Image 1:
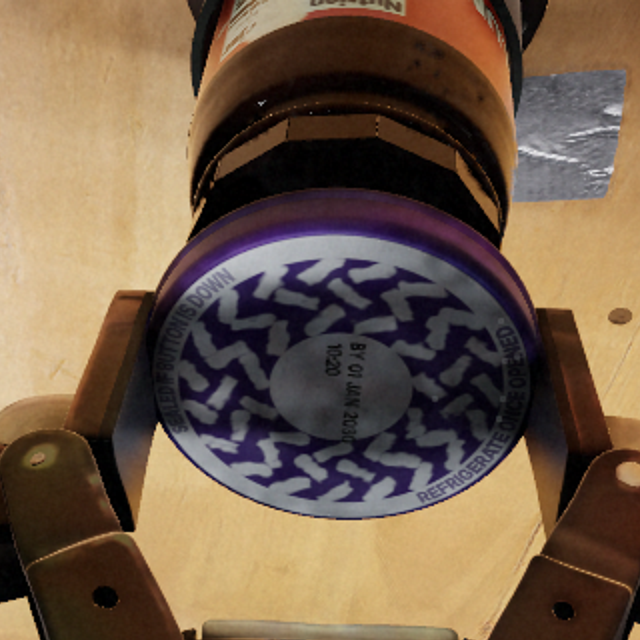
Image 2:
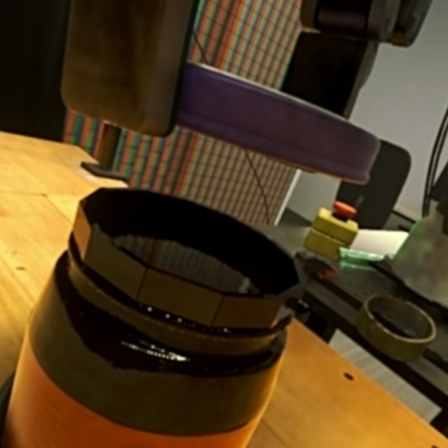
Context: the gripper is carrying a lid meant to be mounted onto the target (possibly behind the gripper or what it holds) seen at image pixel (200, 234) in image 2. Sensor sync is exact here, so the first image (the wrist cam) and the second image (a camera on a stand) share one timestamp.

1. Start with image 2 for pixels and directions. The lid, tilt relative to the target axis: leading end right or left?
right

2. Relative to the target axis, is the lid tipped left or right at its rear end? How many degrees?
left, 3°
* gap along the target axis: 25.5 mm
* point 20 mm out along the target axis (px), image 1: (338, 342)
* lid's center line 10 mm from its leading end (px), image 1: (340, 393)

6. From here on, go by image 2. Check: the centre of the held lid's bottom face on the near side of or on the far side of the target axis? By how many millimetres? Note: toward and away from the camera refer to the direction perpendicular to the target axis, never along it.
far side, 2.2 mm

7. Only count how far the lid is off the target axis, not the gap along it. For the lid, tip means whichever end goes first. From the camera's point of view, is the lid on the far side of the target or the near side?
The far side
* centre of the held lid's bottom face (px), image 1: (343, 355)
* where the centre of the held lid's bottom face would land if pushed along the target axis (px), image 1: (349, 261)

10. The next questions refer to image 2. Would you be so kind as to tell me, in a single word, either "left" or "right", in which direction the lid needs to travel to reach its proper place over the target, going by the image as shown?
right

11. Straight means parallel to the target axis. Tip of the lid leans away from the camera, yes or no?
No

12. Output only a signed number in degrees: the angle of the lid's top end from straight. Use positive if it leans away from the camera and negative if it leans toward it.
3
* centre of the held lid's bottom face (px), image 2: (231, 135)
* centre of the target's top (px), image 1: (343, 270)
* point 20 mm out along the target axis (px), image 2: (228, 160)
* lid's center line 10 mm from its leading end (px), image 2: (245, 92)
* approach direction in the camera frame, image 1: [0.04, -0.70, 0.71]
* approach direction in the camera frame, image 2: [-0.36, 0.85, 0.38]
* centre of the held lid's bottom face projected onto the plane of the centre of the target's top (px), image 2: (196, 229)
